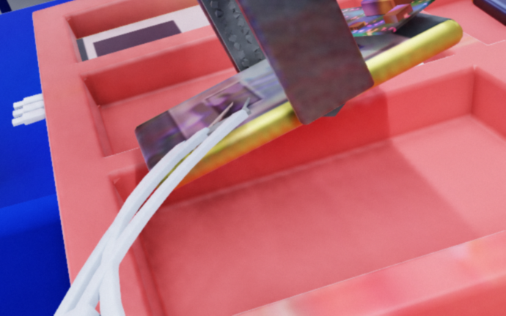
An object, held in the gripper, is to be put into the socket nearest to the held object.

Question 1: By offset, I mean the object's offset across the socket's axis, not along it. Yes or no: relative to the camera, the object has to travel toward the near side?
Yes
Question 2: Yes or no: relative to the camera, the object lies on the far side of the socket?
Yes
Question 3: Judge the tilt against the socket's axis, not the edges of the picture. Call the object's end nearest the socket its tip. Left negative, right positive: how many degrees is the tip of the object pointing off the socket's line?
16°
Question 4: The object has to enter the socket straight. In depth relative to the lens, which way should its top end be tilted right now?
Toward the lens
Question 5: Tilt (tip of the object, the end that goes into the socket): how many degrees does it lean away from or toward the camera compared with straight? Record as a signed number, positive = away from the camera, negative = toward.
-9°
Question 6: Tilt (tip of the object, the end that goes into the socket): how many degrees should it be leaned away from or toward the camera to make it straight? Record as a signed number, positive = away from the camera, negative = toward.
9°
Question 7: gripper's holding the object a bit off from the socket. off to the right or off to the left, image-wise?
to the left
